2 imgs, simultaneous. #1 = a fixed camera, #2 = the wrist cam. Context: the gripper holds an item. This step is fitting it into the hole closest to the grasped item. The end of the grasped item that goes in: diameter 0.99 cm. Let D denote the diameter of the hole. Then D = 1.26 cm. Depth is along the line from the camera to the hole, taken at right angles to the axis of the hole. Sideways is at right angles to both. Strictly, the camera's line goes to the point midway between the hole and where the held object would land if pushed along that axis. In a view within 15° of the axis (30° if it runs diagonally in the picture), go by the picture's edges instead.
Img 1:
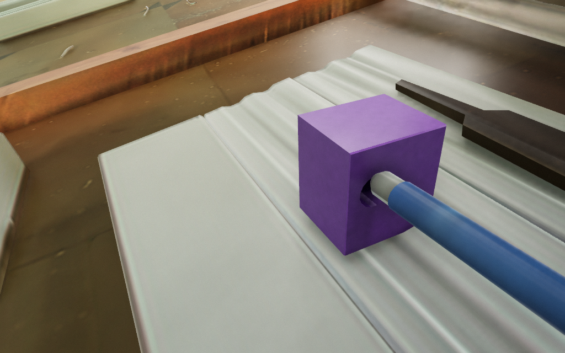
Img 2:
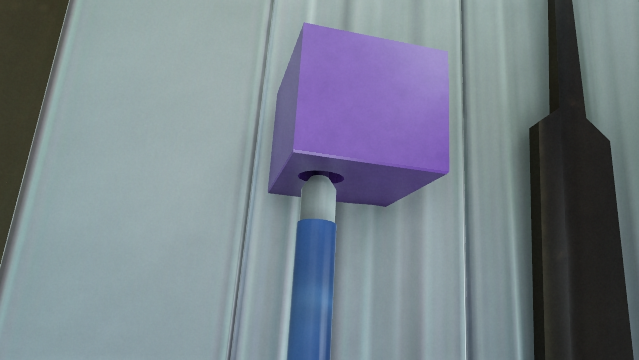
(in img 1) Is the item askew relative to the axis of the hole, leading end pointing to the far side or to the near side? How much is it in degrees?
far side, 3 degrees
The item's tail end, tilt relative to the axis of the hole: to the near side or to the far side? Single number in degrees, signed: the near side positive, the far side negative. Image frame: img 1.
+3
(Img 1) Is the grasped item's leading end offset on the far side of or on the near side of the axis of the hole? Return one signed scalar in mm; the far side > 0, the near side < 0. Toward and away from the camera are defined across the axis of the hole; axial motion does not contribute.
-6
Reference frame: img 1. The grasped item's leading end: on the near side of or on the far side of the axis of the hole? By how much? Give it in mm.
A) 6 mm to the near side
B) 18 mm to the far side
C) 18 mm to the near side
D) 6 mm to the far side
A
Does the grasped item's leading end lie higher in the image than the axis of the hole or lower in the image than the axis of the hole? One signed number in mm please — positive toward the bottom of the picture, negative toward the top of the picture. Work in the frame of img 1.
-3
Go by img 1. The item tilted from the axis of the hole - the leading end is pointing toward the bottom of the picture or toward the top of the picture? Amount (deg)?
down, 3 degrees
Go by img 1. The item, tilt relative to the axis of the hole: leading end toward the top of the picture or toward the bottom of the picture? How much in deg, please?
down, 3 degrees
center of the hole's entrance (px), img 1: x=375, y=191
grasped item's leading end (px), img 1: x=376, y=180
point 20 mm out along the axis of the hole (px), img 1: x=416, y=223
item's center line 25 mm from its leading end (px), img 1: x=432, y=217
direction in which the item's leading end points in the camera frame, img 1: [-0.44, -0.40, 0.81]
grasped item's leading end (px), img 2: x=319, y=178
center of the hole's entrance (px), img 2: x=321, y=177
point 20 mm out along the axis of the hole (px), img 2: x=316, y=252
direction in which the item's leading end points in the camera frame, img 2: [0.06, -0.94, 0.34]
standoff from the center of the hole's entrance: 2 mm
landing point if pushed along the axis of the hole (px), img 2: x=320, y=170
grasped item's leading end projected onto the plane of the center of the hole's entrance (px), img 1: x=372, y=177
